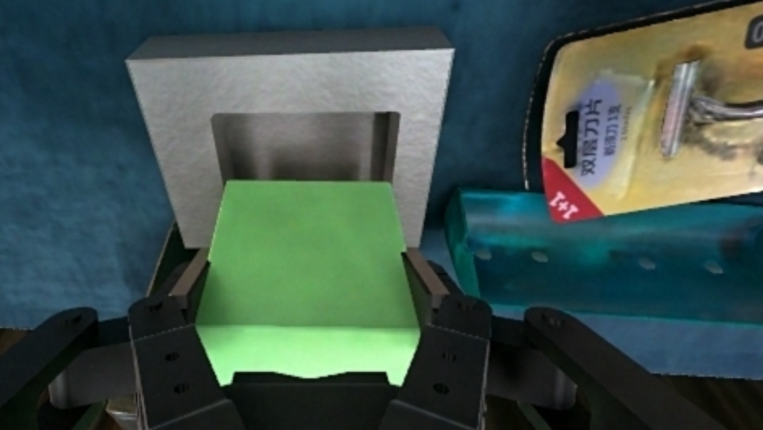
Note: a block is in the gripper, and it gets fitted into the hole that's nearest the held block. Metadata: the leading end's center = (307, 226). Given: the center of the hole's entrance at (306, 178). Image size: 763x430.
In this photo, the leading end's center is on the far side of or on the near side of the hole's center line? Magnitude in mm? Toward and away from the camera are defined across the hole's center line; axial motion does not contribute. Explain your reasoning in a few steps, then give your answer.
Leading end at (307, 226), hole at (306, 178)
Gap along the axis ≈ 3.8 mm
Pushed straight in, it lands at (307, 221)
Its miss has a component of 42.9 px to the far side
Scale that way ≈ 1.61 px/mm
Offset = 42.9 / 1.61 = 26.6 mm
Final answer: Far side, 26.6 mm

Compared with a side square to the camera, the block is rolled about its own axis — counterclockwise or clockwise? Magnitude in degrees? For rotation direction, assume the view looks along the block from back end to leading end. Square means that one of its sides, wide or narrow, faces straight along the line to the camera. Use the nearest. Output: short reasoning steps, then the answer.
Across its leading end, its midline runs from (233, 225) to (382, 228)
Square to the camera, that would run from (233, 223) to (382, 230)
So it's rolled about 2° counterclockwise
Final answer: Counterclockwise, 2 degrees

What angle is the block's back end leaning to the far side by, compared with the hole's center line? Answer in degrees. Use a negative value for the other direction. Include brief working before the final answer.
If it were straight, the block would be seen about 46° from end-on
It's seen about 48° from end-on
Its back end leans 48 - 46 = 2° to the far side, so its leading end points to the near side
Final answer: 2

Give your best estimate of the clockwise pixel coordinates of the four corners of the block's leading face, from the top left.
(225, 177), (390, 180), (376, 268), (240, 264)

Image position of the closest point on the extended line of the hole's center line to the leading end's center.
(305, 183)
